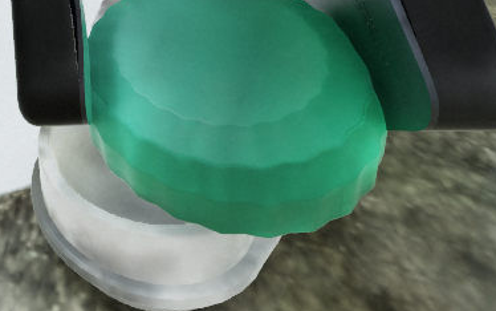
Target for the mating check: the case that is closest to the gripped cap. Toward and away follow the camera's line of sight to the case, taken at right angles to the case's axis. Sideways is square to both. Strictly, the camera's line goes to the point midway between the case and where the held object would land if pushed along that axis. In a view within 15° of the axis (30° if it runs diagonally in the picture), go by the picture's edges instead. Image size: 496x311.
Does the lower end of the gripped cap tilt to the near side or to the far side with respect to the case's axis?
Far side
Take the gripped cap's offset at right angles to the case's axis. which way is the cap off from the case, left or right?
right
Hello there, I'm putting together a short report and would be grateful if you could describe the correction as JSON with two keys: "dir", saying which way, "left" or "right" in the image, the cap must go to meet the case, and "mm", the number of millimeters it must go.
{"dir": "left", "mm": 8.7}
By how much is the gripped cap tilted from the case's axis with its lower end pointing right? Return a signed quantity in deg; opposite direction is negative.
4
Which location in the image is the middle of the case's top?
(140, 143)
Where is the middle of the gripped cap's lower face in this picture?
(214, 105)
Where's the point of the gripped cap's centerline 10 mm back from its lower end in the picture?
(211, 46)
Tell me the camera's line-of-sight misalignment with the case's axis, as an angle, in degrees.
48
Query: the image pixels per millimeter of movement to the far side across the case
5.4
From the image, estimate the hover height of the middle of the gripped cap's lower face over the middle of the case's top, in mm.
6.9
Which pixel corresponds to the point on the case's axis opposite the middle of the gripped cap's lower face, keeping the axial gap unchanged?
(139, 100)
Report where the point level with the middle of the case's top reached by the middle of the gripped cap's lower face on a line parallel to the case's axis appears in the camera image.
(213, 150)
